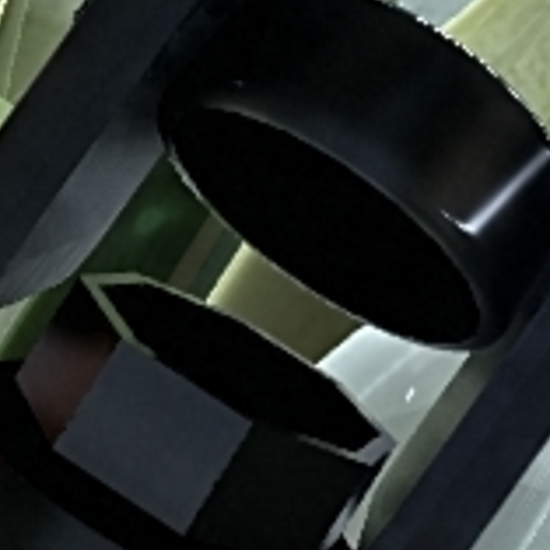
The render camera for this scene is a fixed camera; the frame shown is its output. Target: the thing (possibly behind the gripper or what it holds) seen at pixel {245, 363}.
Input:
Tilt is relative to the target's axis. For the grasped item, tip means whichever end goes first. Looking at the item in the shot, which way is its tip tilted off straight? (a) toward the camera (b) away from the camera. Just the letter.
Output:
a

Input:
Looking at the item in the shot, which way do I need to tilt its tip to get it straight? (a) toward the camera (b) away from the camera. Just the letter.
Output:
b

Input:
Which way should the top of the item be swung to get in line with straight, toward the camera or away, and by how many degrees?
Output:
Toward the camera, 25.7°

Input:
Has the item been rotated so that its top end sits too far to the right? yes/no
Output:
yes

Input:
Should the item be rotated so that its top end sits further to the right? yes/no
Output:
no

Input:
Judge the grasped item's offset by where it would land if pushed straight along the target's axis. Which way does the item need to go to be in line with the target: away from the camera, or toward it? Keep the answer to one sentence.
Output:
It needs to go toward the camera.

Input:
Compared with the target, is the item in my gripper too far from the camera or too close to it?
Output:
It's too far from the camera.
